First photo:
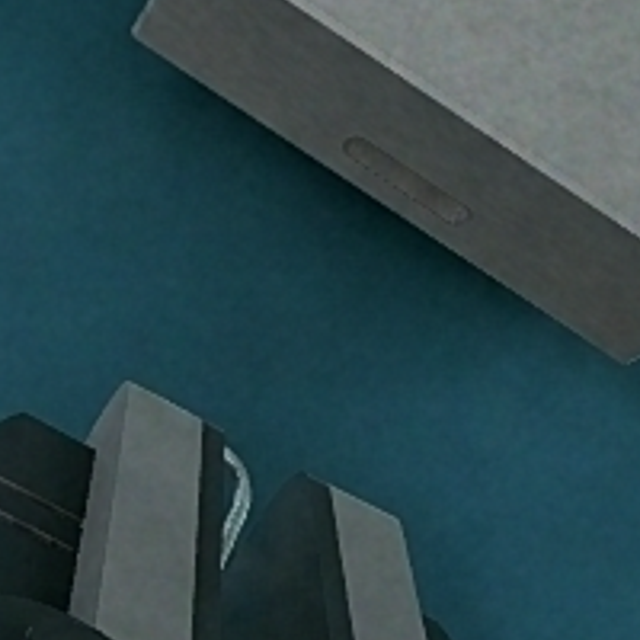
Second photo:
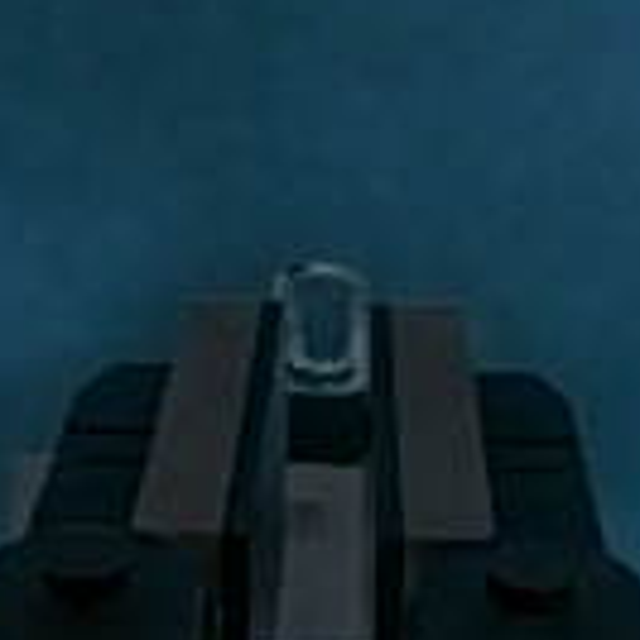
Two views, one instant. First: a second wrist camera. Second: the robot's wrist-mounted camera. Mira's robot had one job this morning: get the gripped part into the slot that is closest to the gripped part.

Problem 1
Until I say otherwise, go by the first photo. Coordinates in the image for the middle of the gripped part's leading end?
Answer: (219, 443)
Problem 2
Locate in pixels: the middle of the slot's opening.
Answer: (407, 181)
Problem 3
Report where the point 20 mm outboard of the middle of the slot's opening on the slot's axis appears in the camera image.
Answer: (274, 405)
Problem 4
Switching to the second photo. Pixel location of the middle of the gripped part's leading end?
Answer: (318, 389)
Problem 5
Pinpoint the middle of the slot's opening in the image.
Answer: (265, 518)
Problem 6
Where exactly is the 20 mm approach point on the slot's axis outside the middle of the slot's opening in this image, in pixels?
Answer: (288, 412)
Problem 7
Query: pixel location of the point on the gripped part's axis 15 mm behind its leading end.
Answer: (325, 328)
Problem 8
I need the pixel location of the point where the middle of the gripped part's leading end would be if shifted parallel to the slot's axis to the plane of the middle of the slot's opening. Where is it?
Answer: (288, 521)
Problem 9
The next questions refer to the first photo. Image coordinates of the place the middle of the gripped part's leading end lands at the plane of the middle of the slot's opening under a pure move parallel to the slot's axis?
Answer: (386, 165)
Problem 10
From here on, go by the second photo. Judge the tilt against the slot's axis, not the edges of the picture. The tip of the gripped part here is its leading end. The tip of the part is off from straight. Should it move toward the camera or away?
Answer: toward
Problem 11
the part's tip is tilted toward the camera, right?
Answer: no
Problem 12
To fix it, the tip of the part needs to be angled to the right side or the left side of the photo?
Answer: It needs to be angled to the left side.
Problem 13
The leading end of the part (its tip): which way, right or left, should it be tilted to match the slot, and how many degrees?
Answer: Left, 2.2°
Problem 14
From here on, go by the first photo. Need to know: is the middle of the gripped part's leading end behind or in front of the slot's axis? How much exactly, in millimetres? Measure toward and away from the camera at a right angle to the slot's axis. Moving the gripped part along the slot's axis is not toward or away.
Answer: 0.5 mm in front
